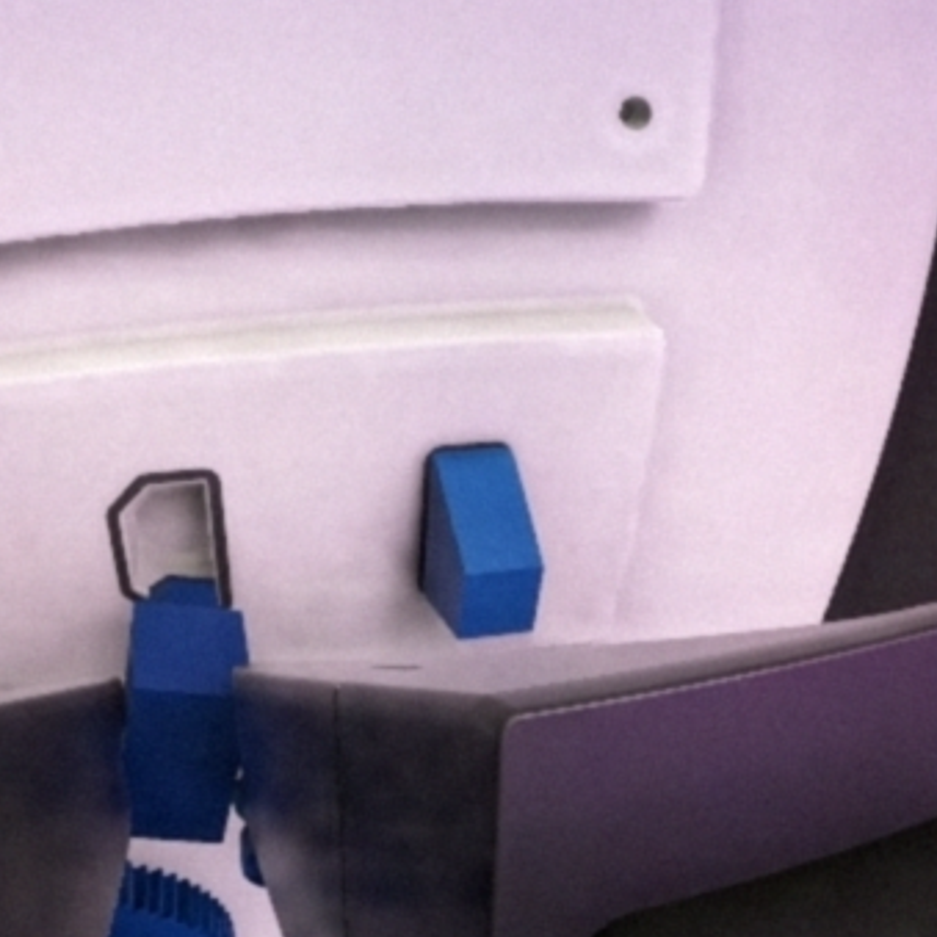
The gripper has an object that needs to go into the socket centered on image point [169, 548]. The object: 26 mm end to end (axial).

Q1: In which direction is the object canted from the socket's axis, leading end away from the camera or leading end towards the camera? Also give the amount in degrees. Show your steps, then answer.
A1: Leading end at (175, 631)
20 mm back along its center line: (178, 734)
If it were straight, that would be at (175, 752)
The difference has a component of 16.2 px towards the camera
At about 5.94 px/mm, that's 16.2 / 5.94 = 2.7 mm
Its tail end leans asin(2.7 / 20) = 8° that way, so its leading end points away from the camera
=> 8° away
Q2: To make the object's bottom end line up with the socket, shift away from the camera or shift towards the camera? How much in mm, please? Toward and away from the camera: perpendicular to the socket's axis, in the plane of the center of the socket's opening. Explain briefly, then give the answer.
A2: Leading end at (175, 631), socket at (169, 548)
Gap along the axis ≈ 4.3 mm
Pushed straight in, it lands at (175, 609)
Its miss has a component of 60.7 px away from the camera
Scale that way ≈ 6.14 px/mm
Offset = 60.7 / 6.14 = 9.9 mm
=> 9.9 mm towards
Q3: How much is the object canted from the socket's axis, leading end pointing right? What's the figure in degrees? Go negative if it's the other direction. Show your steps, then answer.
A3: Leading end at (175, 631)
20 mm back along its center line: (178, 734)
If it were straight, that would be at (175, 752)
The difference has a component of 2.7 px right
At about 9.15 px/mm, that's 2.7 / 9.15 = 0.3 mm
Its tail end leans asin(0.3 / 20) = 1° that way, so its leading end points left
=> -1
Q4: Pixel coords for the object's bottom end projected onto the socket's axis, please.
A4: (169, 570)
